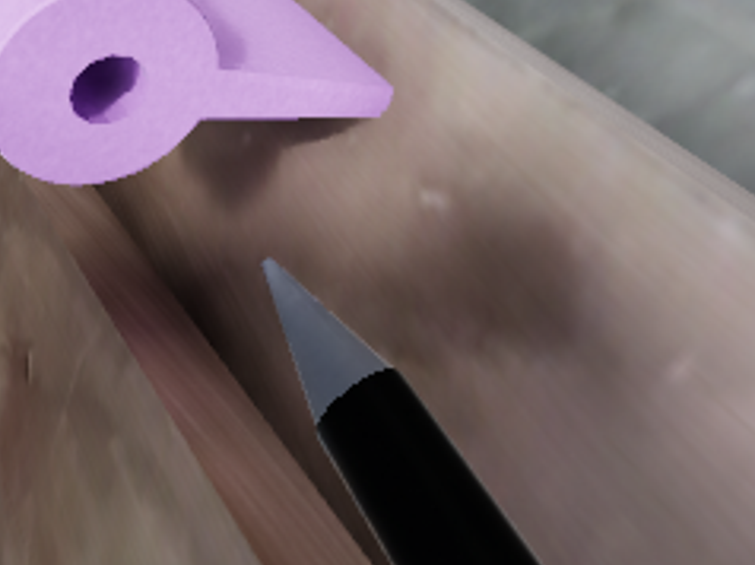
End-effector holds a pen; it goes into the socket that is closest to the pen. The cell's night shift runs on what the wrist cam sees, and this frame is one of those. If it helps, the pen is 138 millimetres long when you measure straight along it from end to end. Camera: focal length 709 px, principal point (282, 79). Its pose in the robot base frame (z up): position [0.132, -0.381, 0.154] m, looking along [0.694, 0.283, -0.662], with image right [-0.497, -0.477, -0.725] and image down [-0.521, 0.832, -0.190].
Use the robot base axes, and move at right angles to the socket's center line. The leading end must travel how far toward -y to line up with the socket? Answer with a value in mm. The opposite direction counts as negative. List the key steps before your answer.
Move to the right ≈ -3.5 mm, along [0.00, -0.79, -0.62]
Move further from the camera ≈ -2.1 mm, along [0.00, 0.62, -0.79]
y: -3.5 × -0.79 + -2.1 × 0.62 = 1.5 mm
=> -1.5
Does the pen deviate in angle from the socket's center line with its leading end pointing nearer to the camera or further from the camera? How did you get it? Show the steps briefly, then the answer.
Leading end at (266, 262)
20 mm back along its center line: (410, 481)
If it were straight, that would be at (413, 474)
The difference has a component of 4.4 px further from the camera
At about 4.68 px/mm, that's 4.4 / 4.68 = 0.9 mm
Its rear end leans asin(0.9 / 20) = 3° that way, so its leading end points nearer to the camera
=> Nearer
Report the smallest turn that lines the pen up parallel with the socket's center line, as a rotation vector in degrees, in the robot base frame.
[0, 1, 3]
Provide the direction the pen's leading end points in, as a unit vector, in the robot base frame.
[1.00, -0.04, 0.03]
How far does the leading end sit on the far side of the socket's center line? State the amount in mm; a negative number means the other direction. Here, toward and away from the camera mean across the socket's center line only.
2.1
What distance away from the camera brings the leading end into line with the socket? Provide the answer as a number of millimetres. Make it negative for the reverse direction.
-2.1
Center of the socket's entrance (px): (110, 90)
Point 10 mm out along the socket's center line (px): (143, 143)
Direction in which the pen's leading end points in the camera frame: [-0.49, -0.56, 0.66]
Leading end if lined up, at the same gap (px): (224, 274)
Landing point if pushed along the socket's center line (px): (145, 86)
